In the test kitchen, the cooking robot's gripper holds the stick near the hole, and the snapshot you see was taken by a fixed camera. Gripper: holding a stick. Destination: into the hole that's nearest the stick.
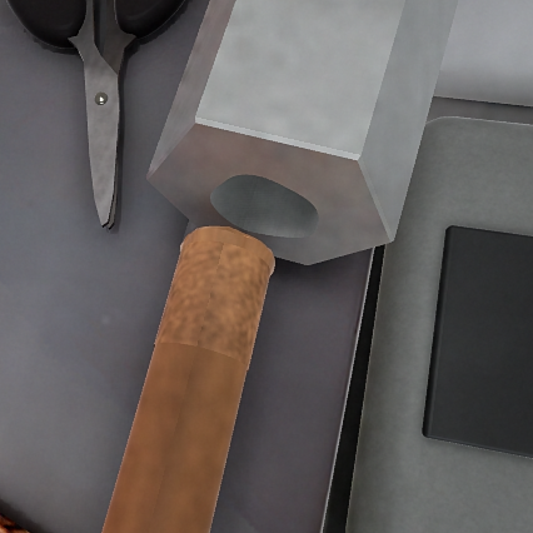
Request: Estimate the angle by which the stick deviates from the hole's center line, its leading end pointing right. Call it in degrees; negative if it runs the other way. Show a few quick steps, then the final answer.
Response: Leading end at x=228, y=249
50 mm back along its center line: x=161, y=509
If it were straight, that would be at x=147, y=499
The difference has a component of 16.7 px right
At about 5.67 px/mm, that's 16.7 / 5.67 = 2.9 mm
Its tail end leans asin(2.9 / 50) = 3° that way, so its leading end points left
Answer: -3
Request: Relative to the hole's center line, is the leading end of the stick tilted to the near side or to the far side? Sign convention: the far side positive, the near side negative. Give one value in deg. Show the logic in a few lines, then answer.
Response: Leading end at x=228, y=249
50 mm back along its center line: x=161, y=509
If it were straight, that would be at x=147, y=499
The difference has a component of 6.2 px to the near side
At about 1.32 px/mm, that's 6.2 / 1.32 = 4.7 mm
Its tail end leans asin(4.7 / 50) = 5° that way, so its leading end points to the far side
Answer: 5
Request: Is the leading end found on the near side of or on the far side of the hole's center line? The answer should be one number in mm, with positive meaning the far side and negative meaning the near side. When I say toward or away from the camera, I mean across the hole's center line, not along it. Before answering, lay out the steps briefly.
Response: Leading end at x=228, y=249, hole at x=264, y=210
Gap along the axis ≈ 6.0 mm
Pushed straight in, it lands at x=237, y=221
Its miss has a component of 18.8 px to the far side
Scale that way ≈ 2.42 px/mm
Offset = 18.8 / 2.42 = 7.8 mm
Answer: 7.8
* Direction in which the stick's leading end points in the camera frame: [0.25, -0.94, 0.23]
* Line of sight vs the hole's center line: 63°
